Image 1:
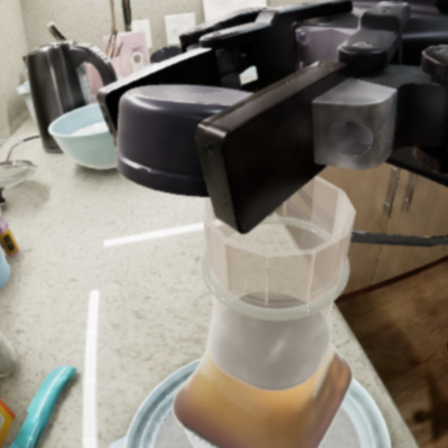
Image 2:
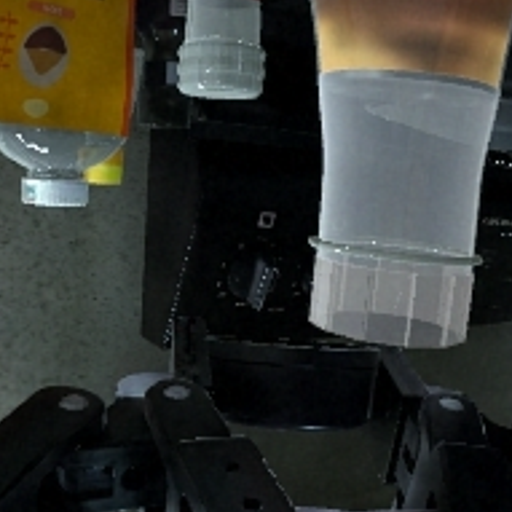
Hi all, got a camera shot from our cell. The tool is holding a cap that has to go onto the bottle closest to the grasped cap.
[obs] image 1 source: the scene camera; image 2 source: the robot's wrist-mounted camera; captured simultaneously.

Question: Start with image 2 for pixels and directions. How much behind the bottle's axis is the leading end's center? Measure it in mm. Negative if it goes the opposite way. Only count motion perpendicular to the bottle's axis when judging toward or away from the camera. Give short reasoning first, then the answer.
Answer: Image 2: leading end at (290, 341), bottle at (387, 327)
Image 1: leading end at (198, 163), bottle at (279, 205)
Let g be the gap along the axis, d the offset away from image 2's camera, and s the offset to the right in image 2
s ≈ -21.6 mm
In image 2 it looks 6.3 mm out along the axis: 0.98 g - 0.2 d - 0.01 s = 6.3
In image 1 it looks -20.1 mm across the axis (right is positive): -0.42 d + 0.91 s = -20.1
Solving: g = 6.4 mm, d = 1.1 mm
Answer: 1.1
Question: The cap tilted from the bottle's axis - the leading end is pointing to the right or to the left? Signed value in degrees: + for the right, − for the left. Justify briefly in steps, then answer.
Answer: Leading end at (290, 341)
10 mm back along its center line: (287, 385)
If it were straight, that would be at (285, 383)
The difference has a component of 2.5 px to the right
At about 4.3 px/mm, that's 2.5 / 4.3 = 0.6 mm
Its rear end leans asin(0.6 / 10) = 3° that way, so its leading end points to the left
Answer: -3
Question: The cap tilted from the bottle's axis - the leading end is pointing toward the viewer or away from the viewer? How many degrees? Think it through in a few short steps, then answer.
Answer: Leading end at (290, 341)
10 mm back along its center line: (287, 385)
If it were straight, that would be at (285, 383)
The difference has a component of 2.4 px toward the viewer
At about 1.3 px/mm, that's 2.4 / 1.3 = 1.8 mm
Its rear end leans asin(1.8 / 10) = 10° that way, so its leading end points away from the viewer
Answer: 10° away
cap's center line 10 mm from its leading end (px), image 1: (201, 124)
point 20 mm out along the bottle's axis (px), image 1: (280, 122)
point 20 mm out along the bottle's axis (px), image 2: (374, 412)
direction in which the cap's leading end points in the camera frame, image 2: [0.06, -1.00, 0.01]
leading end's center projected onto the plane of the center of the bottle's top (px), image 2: (293, 314)
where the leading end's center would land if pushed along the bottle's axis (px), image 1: (201, 185)
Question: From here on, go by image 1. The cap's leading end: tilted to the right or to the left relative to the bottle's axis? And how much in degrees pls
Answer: 9° left
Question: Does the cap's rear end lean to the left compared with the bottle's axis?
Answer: no
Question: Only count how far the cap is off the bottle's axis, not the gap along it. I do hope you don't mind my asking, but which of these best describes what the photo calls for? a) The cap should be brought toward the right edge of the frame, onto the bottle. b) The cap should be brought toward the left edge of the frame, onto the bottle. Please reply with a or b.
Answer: a
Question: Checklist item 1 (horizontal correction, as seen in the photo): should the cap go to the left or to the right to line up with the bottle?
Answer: Right
